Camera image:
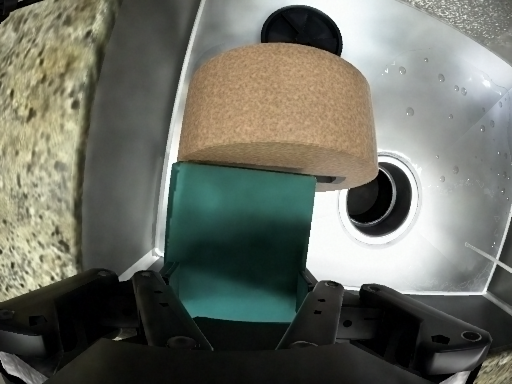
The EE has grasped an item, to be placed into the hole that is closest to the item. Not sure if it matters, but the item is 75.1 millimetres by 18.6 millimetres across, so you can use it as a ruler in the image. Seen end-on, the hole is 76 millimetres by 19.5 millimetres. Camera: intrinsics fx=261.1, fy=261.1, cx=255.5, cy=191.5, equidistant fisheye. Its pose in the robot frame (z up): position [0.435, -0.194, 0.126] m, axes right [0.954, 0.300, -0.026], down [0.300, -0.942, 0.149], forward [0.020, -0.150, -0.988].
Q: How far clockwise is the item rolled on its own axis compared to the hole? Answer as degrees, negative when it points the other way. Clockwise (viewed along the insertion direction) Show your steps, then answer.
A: Across its leading end, its midline runs from (178, 161) to (314, 175)
Matched to the hole, that would run from (178, 161) to (315, 175)
So it's rolled about 1° clockwise
=> 1

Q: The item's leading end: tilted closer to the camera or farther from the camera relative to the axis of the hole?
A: closer

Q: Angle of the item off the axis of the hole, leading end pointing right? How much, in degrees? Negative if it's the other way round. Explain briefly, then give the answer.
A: Leading end at (245, 167)
50 mm back along its center line: (236, 260)
If it were straight, that would be at (239, 264)
The difference has a component of 4.8 px left
At about 1.92 px/mm, that's 4.8 / 1.92 = 2.5 mm
Its tail end leans asin(2.5 / 50) = 3° that way, so its leading end points right
=> 3

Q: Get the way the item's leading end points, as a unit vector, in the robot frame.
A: [-0.20, 0.97, -0.16]

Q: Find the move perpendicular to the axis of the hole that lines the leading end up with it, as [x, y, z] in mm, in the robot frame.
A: [20.1, -4.3, -28.0]
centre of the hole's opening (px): (277, 176)
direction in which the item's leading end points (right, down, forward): [0.10, -0.99, 0.01]
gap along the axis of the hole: 2.9 mm
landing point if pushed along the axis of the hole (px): (246, 162)
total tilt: 9°
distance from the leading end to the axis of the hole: 34.7 mm
